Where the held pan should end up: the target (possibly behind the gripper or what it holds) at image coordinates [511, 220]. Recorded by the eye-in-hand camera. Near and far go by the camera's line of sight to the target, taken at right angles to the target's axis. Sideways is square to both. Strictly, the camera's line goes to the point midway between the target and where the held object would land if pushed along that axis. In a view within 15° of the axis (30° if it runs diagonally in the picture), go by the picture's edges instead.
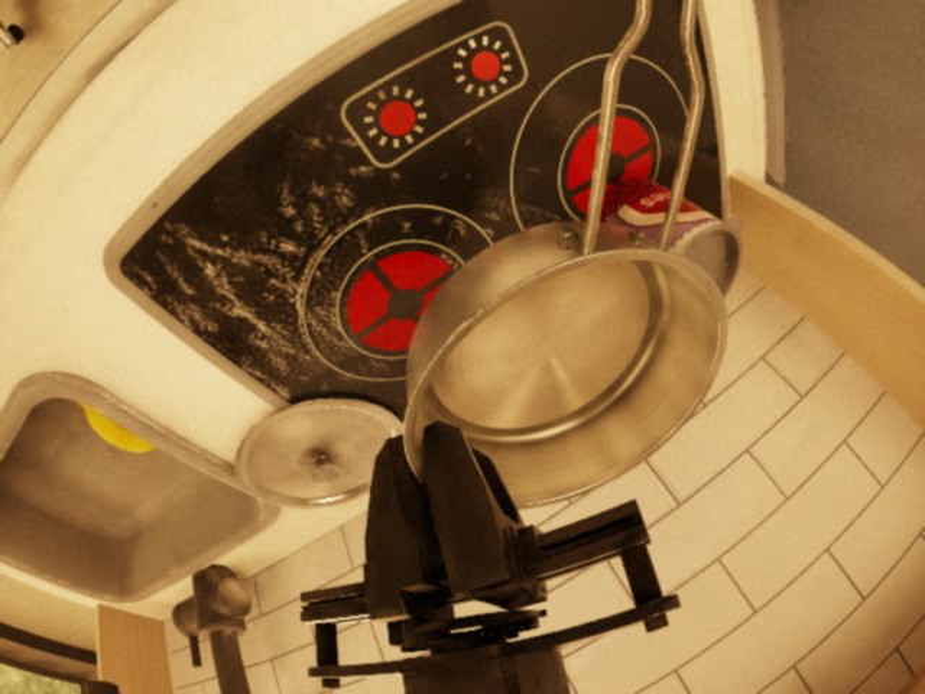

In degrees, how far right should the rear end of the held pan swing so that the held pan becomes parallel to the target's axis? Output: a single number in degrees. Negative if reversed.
+5
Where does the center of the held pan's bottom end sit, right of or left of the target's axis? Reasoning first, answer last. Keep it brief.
Leading end at (546, 346), target at (511, 220)
Gap along the axis ≈ 65.4 mm
Pushed straight on, it lands at (465, 251)
Its miss has a component of 54.3 px left
Scale that way ≈ 2.34 px/mm
Offset = 54.3 / 2.34 = 23.2 mm
Answer: left
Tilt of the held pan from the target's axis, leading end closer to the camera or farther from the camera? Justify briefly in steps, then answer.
Leading end at (546, 346)
30 mm back along its center line: (586, 414)
If it were straight, that would be at (599, 412)
The difference has a component of 6.4 px closer to the camera
At about 1.64 px/mm, that's 6.4 / 1.64 = 3.9 mm
Its rear end leans asin(3.9 / 30) = 7° that way, so its leading end points farther from the camera
Answer: farther
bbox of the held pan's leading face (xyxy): [412, 221, 658, 435]
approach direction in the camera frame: [-0.38, -0.61, 0.69]
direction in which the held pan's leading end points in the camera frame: [-0.23, -0.62, 0.75]
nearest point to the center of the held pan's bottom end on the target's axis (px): (605, 304)
